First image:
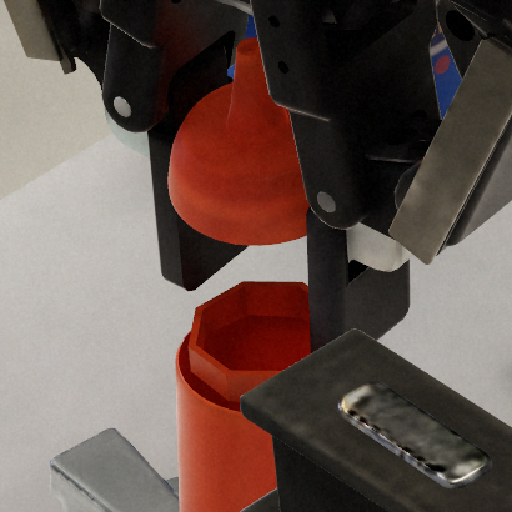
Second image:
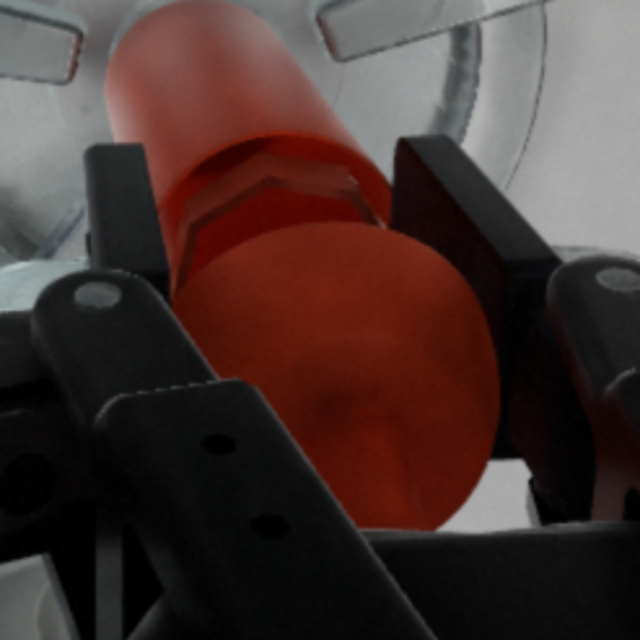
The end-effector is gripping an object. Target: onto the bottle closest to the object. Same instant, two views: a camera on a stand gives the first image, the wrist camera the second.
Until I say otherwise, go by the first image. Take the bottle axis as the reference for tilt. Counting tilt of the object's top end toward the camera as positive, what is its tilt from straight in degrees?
6.3°
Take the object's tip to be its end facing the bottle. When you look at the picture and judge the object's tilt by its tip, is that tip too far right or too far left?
The tip is too far right.
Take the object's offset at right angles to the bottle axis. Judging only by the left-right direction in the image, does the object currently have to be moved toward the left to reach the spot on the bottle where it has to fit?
Yes
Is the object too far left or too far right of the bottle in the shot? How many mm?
Right, 2.7 mm
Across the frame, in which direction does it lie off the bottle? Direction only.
right
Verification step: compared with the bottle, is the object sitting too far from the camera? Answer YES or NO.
YES
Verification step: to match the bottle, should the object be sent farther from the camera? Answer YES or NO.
NO
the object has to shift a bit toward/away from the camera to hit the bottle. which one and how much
toward, 5.8 mm
